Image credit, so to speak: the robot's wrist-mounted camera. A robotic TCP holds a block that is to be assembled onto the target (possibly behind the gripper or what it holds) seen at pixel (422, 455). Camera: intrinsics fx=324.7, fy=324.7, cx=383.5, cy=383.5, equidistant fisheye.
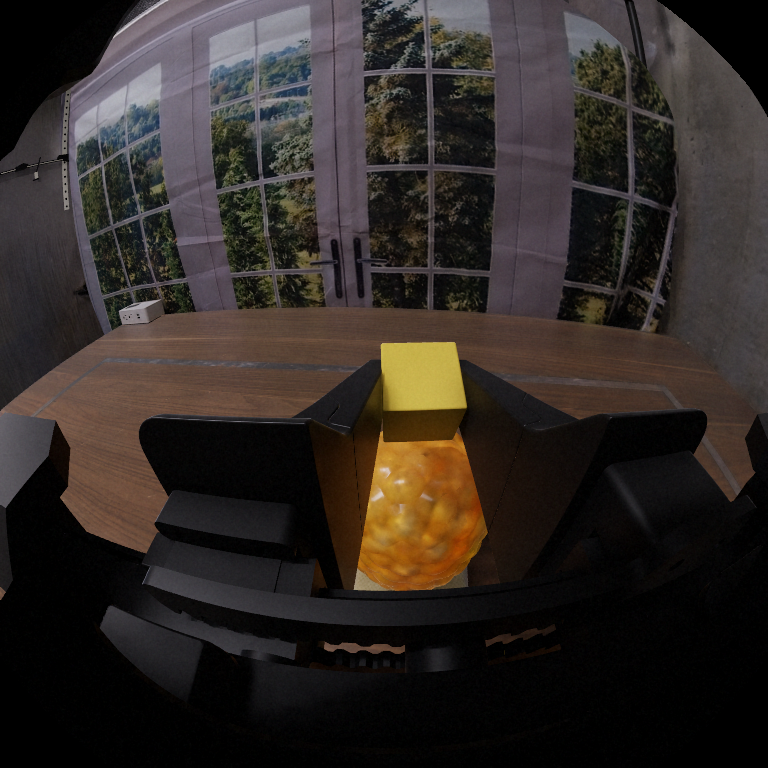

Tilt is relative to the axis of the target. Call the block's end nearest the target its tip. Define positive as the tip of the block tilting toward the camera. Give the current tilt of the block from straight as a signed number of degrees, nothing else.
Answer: -26.6

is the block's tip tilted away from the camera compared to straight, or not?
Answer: yes

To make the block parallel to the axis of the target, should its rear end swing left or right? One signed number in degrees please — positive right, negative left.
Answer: -4.0

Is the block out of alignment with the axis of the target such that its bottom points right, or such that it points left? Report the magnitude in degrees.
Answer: 4.0° left

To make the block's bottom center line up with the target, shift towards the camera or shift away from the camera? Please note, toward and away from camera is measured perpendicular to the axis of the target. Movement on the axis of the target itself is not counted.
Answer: away

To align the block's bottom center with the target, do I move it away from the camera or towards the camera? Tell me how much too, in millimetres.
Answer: 9.1 mm away
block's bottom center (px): (416,410)
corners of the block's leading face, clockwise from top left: (381,383), (445,381), (453,440), (383,443)
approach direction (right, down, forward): [0.03, 0.85, 0.52]
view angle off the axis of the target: 46.0°
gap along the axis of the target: 31.3 mm
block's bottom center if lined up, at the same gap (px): (425,397)
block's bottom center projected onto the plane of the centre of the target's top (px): (413,469)
